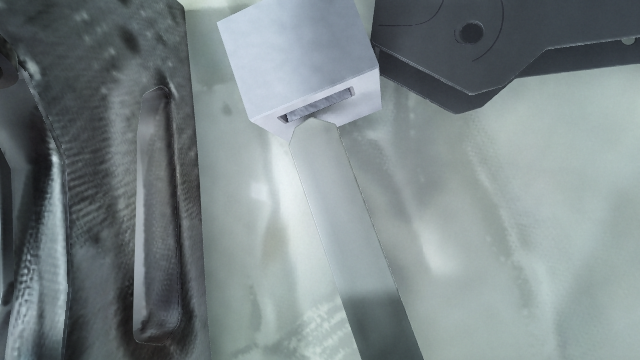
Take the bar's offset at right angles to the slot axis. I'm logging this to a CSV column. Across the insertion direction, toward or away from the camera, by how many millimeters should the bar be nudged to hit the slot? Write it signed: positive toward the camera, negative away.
3.6
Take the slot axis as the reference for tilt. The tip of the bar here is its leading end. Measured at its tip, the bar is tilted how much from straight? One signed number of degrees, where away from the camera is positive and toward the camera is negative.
+2°
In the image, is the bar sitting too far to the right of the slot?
No
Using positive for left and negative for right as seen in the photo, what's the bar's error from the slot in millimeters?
+4.3 mm
